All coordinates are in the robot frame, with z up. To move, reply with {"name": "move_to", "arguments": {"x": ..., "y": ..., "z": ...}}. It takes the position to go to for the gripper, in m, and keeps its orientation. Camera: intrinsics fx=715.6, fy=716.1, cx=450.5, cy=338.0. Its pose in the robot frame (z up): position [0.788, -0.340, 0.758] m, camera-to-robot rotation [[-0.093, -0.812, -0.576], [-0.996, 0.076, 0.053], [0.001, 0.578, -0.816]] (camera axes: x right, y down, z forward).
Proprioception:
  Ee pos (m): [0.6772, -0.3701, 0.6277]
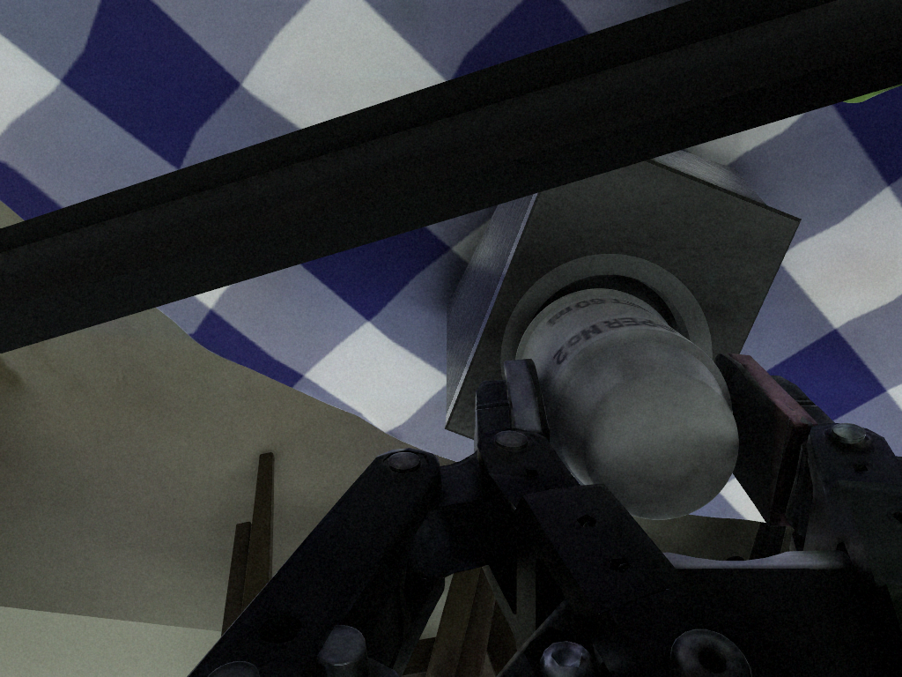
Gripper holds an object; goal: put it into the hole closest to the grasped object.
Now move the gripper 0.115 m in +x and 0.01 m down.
{"name": "move_to", "arguments": {"x": 0.7922, "y": -0.3701, "z": 0.6177}}

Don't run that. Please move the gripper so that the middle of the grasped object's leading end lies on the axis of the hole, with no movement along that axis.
{"name": "move_to", "arguments": {"x": 0.6795, "y": -0.3731, "z": 0.6266}}
